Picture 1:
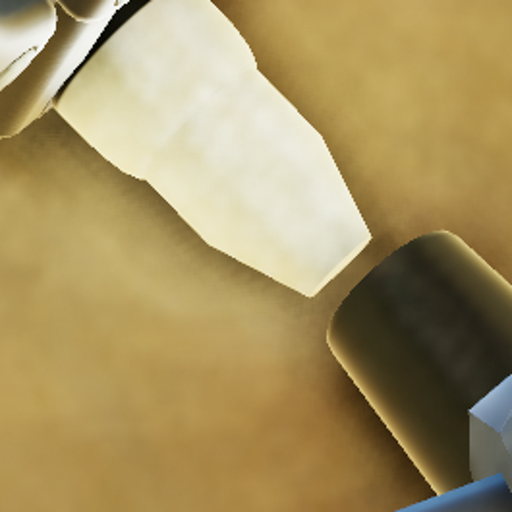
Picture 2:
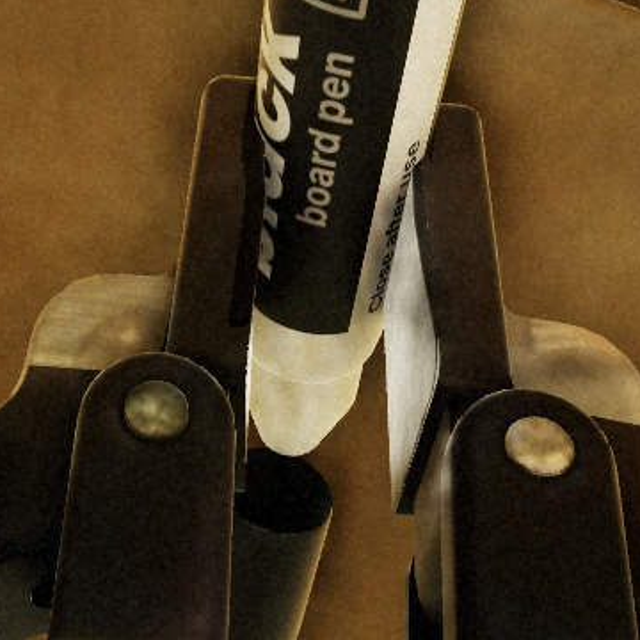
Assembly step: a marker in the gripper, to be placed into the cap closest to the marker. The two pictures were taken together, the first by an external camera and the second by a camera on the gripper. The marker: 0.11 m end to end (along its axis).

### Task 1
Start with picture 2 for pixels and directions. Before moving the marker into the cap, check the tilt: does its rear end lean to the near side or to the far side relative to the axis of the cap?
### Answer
Near side

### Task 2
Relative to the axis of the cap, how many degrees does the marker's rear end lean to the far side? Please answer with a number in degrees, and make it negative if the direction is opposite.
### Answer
-14

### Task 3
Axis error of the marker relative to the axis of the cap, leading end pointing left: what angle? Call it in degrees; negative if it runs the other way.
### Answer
-6

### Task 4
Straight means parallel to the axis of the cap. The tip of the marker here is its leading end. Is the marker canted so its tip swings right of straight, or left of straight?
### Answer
Right

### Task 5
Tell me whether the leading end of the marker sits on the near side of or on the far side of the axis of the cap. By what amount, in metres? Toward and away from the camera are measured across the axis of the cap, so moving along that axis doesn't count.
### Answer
0.005 m to the far side

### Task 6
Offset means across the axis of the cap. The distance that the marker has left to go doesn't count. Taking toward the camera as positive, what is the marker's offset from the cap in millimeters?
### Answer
-5 mm
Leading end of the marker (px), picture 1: (340, 267)
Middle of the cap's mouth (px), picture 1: (392, 291)
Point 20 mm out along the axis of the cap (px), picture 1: (254, 137)
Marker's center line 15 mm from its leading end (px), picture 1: (227, 151)
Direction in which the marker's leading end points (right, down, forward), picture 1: [0.70, 0.71, -0.04]
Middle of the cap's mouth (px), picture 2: (275, 491)
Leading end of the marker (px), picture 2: (290, 429)
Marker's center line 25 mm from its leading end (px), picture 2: (312, 297)
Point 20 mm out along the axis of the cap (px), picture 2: (318, 372)
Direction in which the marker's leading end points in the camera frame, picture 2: [-0.08, 0.72, 0.68]
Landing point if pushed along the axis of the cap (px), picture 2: (277, 465)
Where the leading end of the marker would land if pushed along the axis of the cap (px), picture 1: (385, 317)

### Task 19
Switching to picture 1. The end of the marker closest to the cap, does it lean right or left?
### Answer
It leans right.

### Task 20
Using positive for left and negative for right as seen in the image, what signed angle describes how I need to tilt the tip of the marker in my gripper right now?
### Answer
3°

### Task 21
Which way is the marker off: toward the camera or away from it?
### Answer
Away from the camera, 4 mm.

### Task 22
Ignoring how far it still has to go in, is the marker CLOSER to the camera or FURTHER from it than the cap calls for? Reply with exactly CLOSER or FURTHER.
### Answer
FURTHER
